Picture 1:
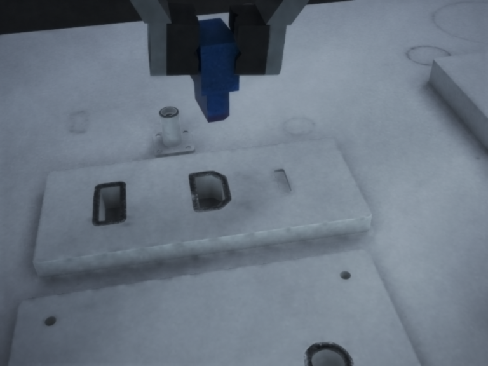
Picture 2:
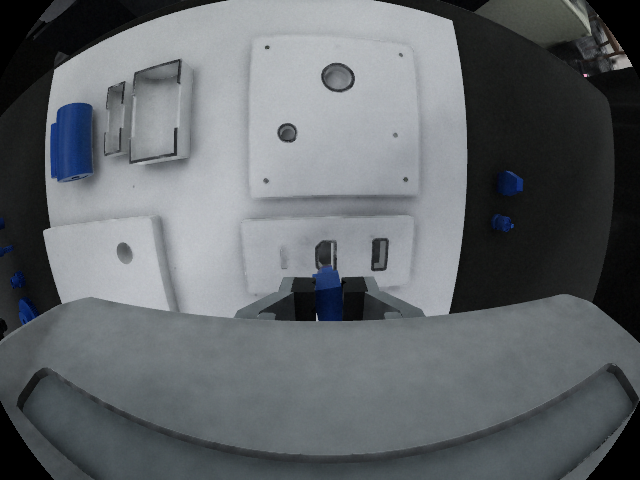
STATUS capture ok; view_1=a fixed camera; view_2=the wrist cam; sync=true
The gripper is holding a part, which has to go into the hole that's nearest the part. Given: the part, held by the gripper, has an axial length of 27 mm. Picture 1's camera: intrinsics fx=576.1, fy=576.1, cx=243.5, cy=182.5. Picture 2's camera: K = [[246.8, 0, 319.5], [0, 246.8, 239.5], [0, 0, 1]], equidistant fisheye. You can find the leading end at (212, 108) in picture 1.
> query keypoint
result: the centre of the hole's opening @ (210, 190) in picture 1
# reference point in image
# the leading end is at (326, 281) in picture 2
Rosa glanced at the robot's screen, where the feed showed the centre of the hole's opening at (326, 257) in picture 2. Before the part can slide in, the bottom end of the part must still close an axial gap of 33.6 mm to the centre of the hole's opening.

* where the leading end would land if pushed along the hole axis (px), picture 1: (218, 185)
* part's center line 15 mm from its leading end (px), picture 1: (210, 68)
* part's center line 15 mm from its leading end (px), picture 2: (329, 295)
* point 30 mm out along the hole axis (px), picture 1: (203, 122)
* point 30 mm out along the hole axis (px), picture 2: (332, 274)
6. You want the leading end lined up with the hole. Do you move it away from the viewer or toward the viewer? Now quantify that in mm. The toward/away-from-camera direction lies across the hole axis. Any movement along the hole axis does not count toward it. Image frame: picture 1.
2.4 mm toward
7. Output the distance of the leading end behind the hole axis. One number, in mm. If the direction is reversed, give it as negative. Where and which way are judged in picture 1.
+2.4
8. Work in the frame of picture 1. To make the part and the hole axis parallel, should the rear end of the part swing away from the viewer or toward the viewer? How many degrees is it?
2 degrees toward
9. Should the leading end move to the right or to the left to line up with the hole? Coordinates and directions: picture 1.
left
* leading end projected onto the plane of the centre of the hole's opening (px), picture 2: (320, 260)
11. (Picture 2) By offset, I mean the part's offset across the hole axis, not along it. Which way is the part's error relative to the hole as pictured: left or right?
Left
